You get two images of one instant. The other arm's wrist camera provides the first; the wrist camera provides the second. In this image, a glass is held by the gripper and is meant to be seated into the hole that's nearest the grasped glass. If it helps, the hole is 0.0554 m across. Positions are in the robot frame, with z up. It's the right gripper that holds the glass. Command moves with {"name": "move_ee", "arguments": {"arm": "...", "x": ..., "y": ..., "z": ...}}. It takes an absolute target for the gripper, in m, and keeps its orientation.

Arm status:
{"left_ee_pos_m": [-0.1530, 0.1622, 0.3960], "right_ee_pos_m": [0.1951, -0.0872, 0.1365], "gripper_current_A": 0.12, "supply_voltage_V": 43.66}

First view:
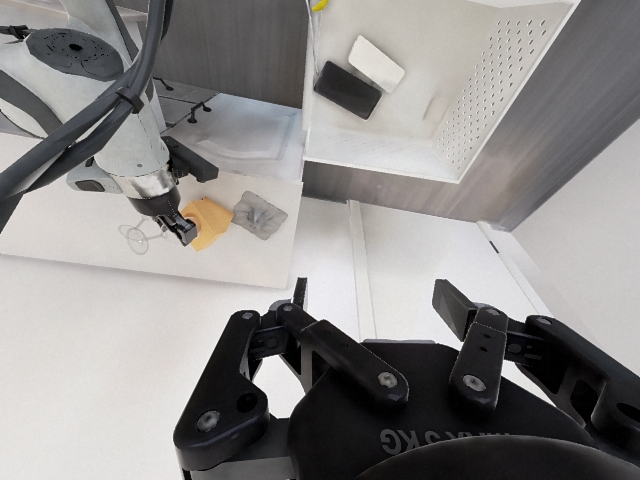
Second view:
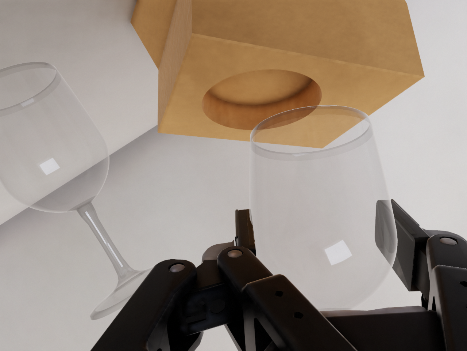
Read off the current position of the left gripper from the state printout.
[-0.1530, 0.1622, 0.3960]
